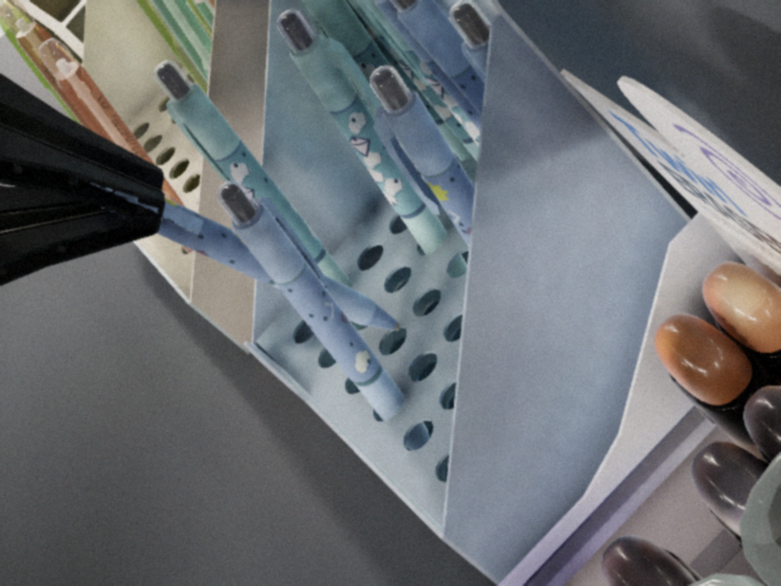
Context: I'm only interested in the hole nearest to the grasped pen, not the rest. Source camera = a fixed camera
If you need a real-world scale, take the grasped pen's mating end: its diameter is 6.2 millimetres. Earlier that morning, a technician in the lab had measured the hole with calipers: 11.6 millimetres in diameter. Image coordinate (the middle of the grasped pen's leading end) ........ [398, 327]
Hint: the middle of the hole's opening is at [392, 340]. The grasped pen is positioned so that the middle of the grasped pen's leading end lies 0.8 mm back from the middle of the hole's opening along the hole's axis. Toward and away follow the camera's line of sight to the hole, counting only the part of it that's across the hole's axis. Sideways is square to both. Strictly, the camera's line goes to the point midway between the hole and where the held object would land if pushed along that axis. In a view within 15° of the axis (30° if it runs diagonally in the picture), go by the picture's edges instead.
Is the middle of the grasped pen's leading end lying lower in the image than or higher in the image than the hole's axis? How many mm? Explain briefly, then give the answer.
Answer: Leading end at [398, 327], hole at [392, 340]
Gap along the axis ≈ 0.8 mm
Pushed straight in, it lands at [400, 328]
Its miss has a component of 13.8 px toward the top of the picture
Scale that way ≈ 3.01 px/mm
Offset = 13.8 / 3.01 = 4.6 mm
Answer: 4.6 mm higher
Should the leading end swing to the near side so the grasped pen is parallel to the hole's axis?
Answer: No
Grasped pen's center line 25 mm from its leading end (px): [339, 299]
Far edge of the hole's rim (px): [385, 334]
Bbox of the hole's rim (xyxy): [379, 325, 406, 355]
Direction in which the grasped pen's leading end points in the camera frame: [0.78, 0.37, 0.51]
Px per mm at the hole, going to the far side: 1.7
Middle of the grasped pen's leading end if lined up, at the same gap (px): [391, 339]
